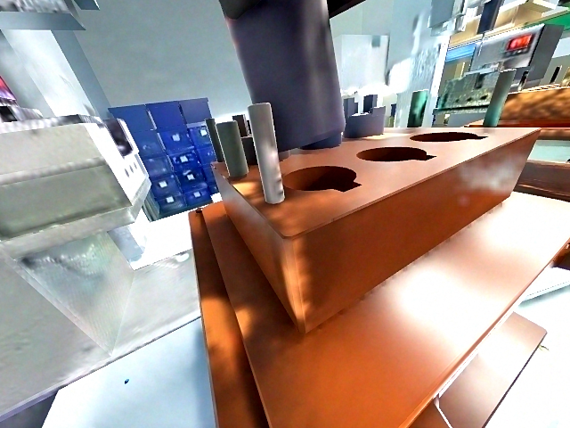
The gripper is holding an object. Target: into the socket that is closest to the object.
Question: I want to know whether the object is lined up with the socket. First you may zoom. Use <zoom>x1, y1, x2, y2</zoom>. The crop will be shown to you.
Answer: <zoom>170, 0, 450, 280</zoom>
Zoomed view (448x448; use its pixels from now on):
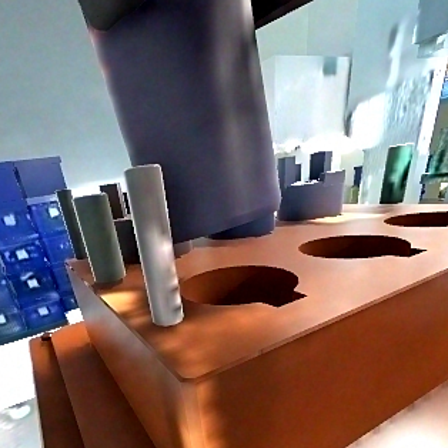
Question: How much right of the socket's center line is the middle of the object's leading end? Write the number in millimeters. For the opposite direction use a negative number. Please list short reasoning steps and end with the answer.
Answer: Lower end at (217, 227), socket at (241, 284)
Gap along the axis ≈ 13.2 mm
Pushed straight in, it lands at (222, 281)
Its miss has a component of 19.5 px left
Scale that way ≈ 4.09 px/mm
Offset = 19.5 / 4.09 = 4.8 mm
Final answer: -4.8
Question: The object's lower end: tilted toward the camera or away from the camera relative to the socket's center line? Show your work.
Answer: If it were straight, the object would be seen about 82° from end-on
It's seen about 86° from end-on
Its top leans 86 - 82 = 4° away from the camera, so its lower end points toward the camera
Final answer: toward
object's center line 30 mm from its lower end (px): (179, 69)
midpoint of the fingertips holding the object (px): (143, 9)
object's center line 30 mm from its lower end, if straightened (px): (204, 56)
